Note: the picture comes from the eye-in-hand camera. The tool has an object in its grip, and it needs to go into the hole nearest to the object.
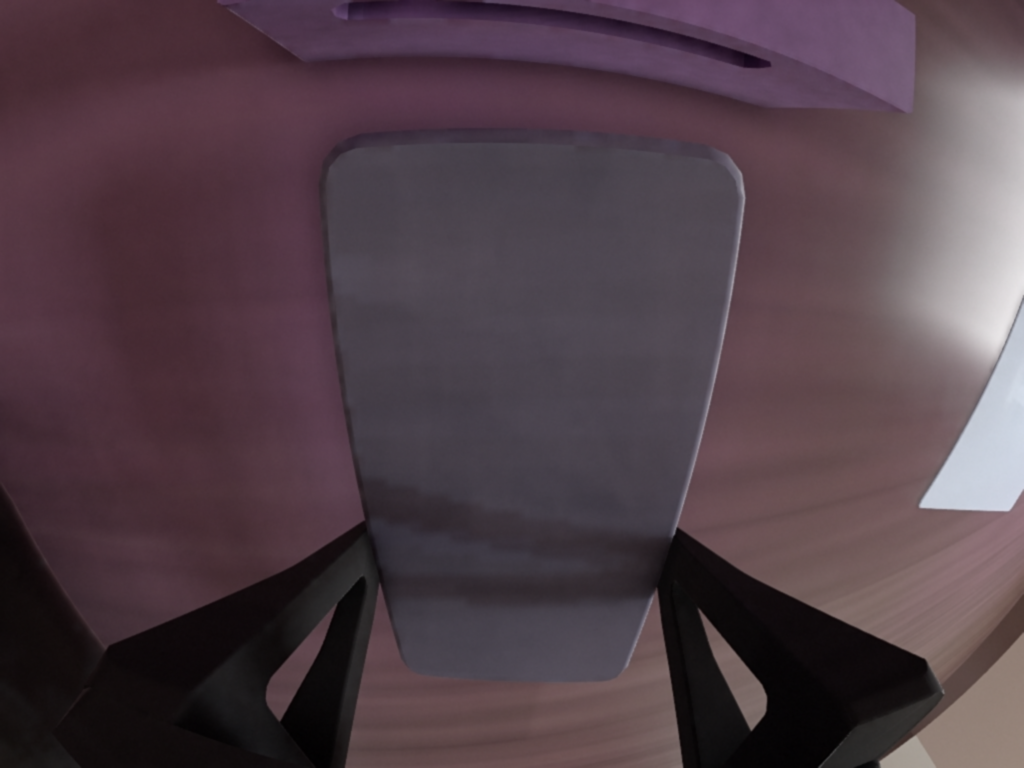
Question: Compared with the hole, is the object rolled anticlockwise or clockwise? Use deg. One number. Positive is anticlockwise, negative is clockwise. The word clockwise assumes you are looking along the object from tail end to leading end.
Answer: +12
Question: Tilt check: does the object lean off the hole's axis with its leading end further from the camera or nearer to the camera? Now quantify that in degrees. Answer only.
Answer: 0°
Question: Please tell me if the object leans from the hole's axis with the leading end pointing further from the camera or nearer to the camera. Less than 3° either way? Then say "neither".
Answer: neither
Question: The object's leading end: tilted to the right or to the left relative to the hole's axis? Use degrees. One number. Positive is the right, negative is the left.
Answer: -2
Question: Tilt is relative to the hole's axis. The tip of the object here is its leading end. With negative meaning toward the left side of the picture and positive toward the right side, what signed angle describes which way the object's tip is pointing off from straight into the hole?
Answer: -2°
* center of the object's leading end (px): [534, 129]
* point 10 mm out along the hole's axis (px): [571, 79]
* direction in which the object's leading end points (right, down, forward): [0.02, -0.89, -0.45]
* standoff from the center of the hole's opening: 19 mm
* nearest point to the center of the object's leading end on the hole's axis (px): [567, 131]
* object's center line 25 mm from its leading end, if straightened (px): [525, 276]
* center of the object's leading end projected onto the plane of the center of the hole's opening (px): [540, 21]
